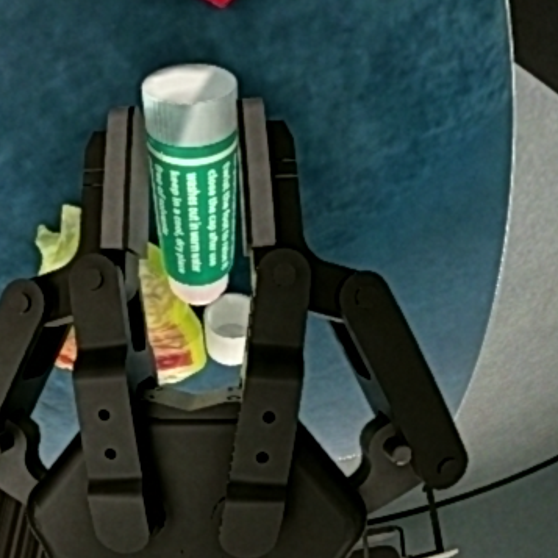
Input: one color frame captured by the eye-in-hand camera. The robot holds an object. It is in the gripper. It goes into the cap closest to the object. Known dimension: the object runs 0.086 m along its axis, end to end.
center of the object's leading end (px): (198, 286)
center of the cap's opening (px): (232, 314)
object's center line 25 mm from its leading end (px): (197, 242)
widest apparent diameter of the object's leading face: 49 px
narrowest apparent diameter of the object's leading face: 37 px
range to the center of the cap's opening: 20.2 cm
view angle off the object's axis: 38°
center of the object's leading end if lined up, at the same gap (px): (234, 269)
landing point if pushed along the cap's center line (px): (200, 330)
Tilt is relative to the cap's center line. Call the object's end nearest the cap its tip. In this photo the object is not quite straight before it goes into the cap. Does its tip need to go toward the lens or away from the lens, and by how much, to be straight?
Toward the lens, 3°
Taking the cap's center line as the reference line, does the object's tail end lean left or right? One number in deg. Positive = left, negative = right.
0
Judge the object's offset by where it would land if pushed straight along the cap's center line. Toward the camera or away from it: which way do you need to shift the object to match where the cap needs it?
Away
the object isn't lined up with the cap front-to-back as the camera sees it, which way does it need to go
back, away from the camera
